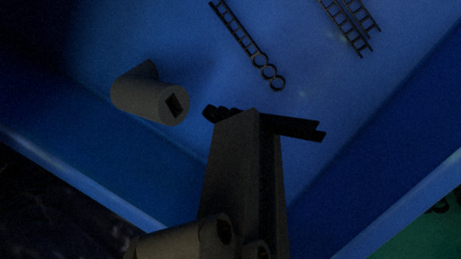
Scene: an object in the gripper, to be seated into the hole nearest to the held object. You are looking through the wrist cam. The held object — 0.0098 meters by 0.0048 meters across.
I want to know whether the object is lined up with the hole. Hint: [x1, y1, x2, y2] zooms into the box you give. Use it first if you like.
[150, 60, 260, 170]
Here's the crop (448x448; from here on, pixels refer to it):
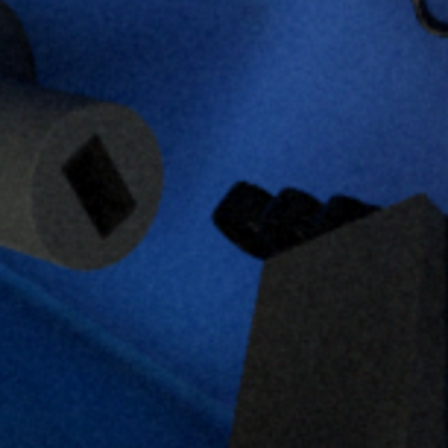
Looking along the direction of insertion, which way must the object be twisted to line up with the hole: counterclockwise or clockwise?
clockwise
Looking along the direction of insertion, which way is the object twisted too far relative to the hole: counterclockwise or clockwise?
counterclockwise
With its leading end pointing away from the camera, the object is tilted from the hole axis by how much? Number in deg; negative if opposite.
9
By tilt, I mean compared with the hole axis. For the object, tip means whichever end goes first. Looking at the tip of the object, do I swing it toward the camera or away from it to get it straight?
Toward
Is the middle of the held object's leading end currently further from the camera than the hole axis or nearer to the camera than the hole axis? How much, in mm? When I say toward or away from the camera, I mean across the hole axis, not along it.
Further, 4.4 mm
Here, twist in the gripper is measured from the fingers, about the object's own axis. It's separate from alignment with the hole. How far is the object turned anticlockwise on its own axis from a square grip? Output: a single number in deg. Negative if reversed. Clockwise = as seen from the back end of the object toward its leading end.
-5
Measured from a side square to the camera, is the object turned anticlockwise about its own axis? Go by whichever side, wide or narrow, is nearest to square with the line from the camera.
No
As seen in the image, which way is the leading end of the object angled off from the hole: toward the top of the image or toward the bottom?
bottom
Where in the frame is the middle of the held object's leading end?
[231, 217]
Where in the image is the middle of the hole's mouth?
[99, 187]
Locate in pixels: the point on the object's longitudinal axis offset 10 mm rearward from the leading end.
[281, 226]
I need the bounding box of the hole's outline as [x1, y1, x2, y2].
[65, 140, 132, 233]
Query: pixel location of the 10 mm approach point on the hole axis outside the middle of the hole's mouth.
[150, 201]
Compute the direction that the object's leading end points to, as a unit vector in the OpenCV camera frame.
[-0.65, -0.13, 0.75]
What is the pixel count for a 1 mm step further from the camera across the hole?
5.8
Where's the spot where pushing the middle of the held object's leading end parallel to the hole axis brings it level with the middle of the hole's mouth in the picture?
[125, 188]
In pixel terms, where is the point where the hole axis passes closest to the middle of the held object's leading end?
[205, 217]
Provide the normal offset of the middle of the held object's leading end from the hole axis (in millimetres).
4.4 mm
